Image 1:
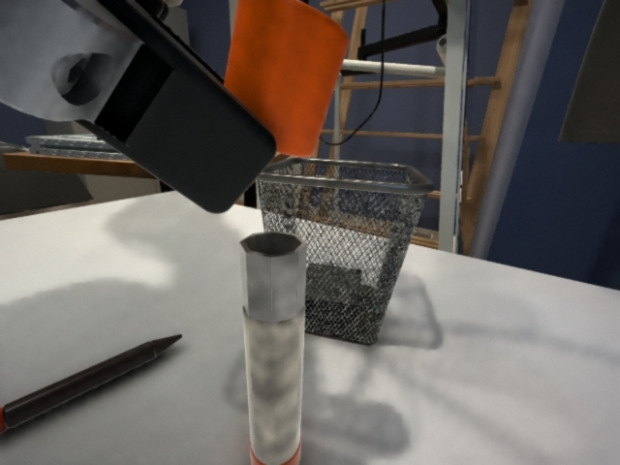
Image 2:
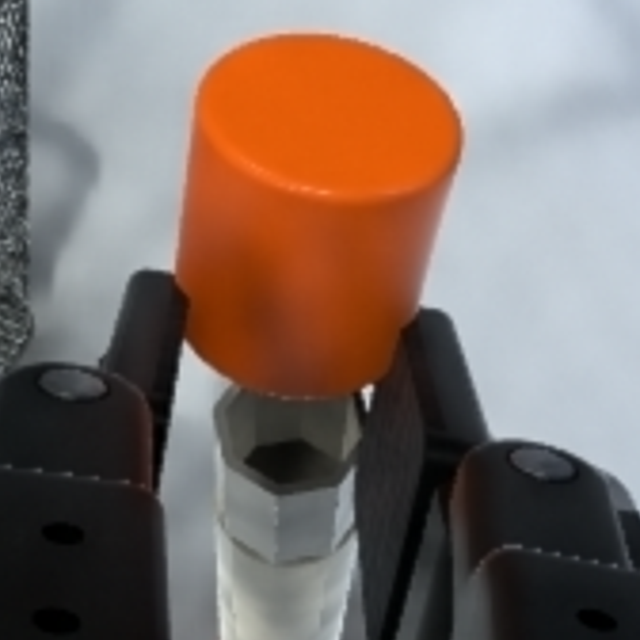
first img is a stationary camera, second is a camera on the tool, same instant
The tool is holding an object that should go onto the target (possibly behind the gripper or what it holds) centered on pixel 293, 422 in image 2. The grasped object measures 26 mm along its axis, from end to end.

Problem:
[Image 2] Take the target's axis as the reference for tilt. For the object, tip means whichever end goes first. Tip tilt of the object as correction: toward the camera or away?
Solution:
As correction, the tip should be tilted 14° away from the camera.
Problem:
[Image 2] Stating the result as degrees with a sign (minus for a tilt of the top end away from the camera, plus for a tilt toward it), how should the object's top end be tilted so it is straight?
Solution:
+14°
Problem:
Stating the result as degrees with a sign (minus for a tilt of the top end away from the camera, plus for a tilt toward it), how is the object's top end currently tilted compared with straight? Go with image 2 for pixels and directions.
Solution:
-14°
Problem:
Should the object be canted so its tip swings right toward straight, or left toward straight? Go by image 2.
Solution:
Right
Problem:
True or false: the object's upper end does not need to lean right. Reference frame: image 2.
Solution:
true
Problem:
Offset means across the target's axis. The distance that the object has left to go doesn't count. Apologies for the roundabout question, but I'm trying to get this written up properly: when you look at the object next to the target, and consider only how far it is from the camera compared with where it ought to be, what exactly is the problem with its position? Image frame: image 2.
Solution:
It's too close to the camera
